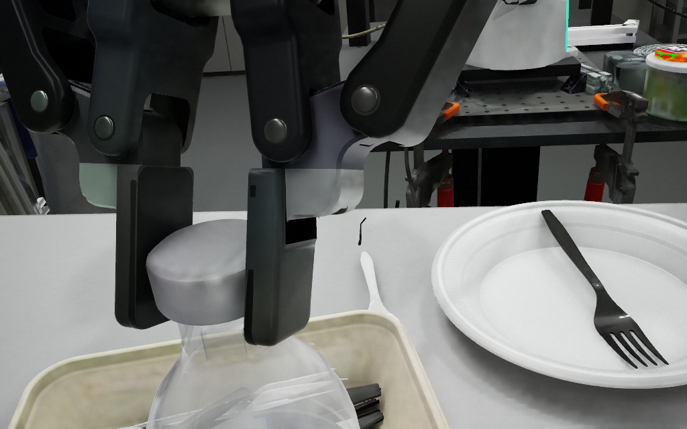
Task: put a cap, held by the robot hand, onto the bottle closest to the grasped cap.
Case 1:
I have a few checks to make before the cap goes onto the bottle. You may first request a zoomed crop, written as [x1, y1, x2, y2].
[110, 220, 310, 420]
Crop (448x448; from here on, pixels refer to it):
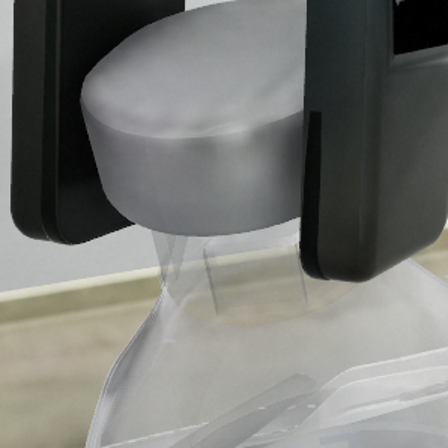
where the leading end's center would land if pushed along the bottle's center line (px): x=254, y=196

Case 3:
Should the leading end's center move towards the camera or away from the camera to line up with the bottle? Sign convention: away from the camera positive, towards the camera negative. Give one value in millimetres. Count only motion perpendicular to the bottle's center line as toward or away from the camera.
1.8

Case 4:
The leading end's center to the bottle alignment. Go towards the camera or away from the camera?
away

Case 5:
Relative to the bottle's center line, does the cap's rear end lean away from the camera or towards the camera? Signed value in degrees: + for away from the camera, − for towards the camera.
0.9
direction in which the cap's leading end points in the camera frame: [0.09, 0.89, 0.44]
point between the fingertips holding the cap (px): x=233, y=237
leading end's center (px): x=246, y=156
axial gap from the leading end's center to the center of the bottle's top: 5.1 mm
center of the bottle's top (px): x=260, y=185
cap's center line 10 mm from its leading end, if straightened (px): x=230, y=76
